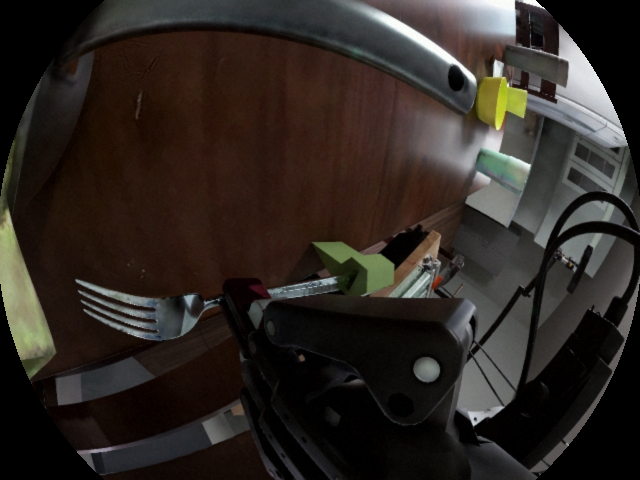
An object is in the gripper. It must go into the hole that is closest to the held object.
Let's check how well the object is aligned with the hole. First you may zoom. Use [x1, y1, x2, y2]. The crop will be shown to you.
[260, 230, 380, 350]
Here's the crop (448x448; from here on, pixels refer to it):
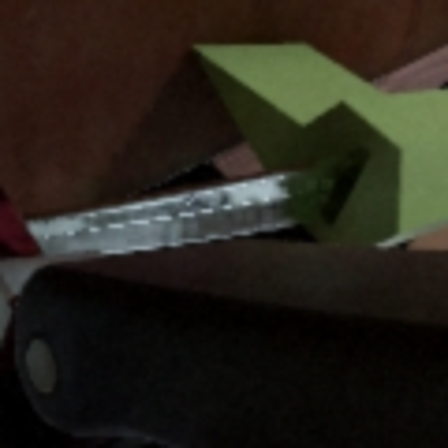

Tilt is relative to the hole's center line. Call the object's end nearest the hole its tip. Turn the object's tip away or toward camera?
toward

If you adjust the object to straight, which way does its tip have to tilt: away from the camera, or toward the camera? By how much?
Toward the camera, 5 degrees

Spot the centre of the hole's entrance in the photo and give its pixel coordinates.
(340, 182)

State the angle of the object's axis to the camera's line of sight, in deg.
36

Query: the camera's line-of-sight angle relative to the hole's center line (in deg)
40

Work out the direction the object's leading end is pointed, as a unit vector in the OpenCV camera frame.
[0.67, 0.02, 0.74]

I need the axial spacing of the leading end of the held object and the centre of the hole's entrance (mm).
1.2

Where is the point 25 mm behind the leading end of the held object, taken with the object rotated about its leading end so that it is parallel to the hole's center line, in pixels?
(254, 202)

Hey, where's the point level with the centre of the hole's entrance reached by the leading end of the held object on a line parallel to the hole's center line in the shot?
(336, 184)
